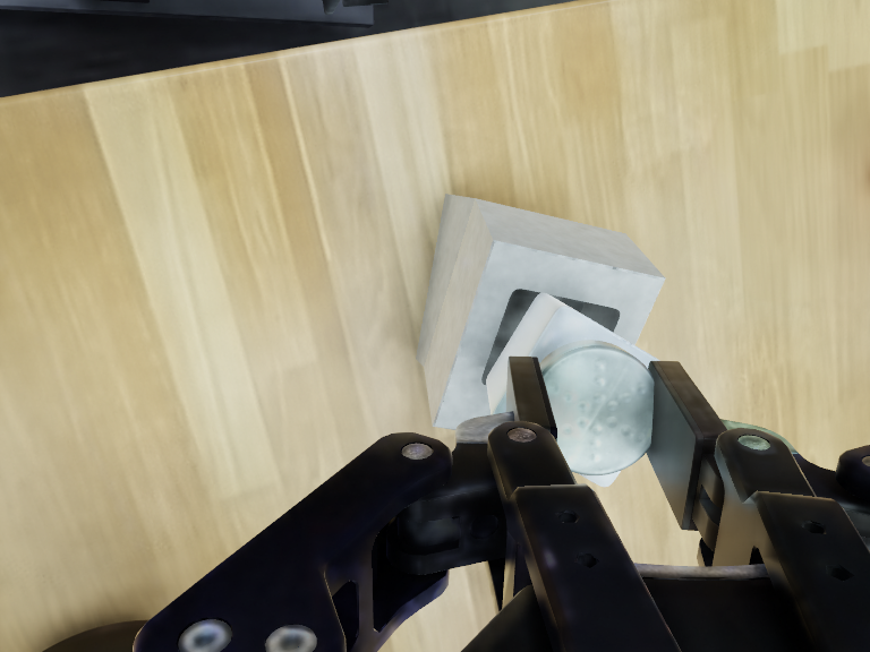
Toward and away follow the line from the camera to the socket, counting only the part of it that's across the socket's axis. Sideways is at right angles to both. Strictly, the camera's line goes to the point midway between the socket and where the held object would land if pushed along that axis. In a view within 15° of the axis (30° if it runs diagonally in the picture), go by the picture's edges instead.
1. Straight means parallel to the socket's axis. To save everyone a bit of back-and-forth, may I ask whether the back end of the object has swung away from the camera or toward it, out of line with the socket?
Toward

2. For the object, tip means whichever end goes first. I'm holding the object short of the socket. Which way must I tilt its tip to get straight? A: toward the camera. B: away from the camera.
A

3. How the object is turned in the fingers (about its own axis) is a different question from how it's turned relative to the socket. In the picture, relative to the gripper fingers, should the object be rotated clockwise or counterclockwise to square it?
It should be rotated counterclockwise.

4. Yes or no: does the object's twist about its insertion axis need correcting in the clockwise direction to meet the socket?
No

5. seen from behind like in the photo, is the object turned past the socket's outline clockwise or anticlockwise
clockwise
